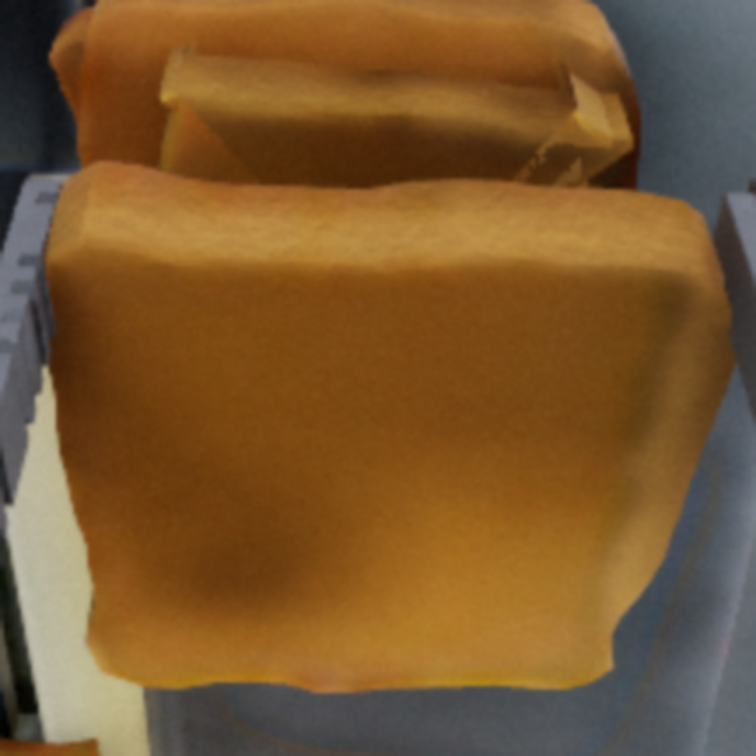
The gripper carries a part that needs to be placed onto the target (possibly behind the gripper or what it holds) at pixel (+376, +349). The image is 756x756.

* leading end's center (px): [367, 427]
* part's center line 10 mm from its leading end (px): [368, 493]
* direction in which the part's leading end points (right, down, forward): [0.04, -0.66, 0.75]
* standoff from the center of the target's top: 11 mm
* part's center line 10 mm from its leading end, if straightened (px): [368, 485]
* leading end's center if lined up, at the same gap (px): [377, 405]
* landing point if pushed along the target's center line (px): [367, 370]
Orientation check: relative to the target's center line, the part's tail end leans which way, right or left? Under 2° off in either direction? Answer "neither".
neither
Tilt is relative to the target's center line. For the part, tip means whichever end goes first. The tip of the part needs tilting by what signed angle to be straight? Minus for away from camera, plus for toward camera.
-9°
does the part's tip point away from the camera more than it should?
no
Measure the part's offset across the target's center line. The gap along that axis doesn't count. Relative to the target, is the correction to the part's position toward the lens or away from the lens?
Toward the lens
